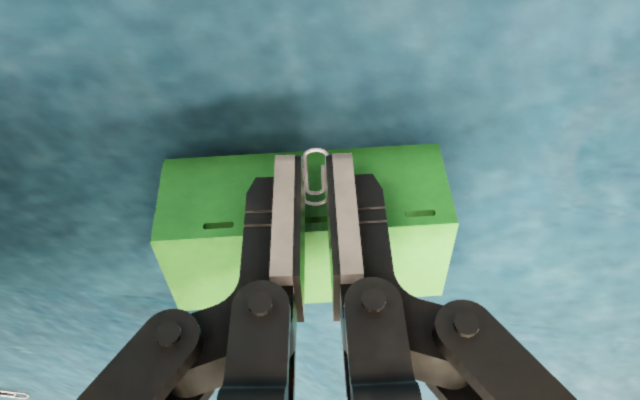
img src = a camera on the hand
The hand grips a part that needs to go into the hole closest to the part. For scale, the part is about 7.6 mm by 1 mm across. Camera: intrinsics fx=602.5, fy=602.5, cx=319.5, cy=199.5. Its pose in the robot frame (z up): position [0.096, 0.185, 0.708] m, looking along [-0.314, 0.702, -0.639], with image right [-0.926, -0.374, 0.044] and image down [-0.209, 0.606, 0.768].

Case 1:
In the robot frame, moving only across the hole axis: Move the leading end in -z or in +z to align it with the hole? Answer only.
+z

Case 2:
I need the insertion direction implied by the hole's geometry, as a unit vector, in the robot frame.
[-0.41, 0.91, 0.00]

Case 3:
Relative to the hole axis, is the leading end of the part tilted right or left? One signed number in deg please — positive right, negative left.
0

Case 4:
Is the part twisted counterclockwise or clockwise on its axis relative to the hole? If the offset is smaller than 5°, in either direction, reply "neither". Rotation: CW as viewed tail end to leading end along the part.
neither

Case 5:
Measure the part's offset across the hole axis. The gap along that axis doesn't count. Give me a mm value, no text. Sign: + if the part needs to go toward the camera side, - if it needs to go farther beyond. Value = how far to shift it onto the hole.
5.0

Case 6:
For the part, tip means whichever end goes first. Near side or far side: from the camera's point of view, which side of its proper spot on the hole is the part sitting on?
Far side

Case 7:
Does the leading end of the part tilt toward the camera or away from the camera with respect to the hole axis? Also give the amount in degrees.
Away, 11°

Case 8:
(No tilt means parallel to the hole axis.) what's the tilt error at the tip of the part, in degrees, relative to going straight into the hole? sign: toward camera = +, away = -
-11°

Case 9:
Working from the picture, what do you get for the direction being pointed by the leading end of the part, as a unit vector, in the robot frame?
[-0.39, 0.90, -0.19]

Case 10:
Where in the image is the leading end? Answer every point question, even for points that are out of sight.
(315, 204)

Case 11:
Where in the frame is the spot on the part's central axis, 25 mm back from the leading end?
(313, 157)

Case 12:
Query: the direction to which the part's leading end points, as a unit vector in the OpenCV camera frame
[0.02, 0.48, 0.88]

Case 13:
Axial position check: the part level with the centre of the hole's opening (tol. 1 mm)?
Yes

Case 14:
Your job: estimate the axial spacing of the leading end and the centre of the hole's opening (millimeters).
0.6 mm

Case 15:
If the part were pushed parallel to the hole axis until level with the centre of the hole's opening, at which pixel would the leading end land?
(316, 205)

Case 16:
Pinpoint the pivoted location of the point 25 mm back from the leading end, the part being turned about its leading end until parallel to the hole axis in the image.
(312, 142)
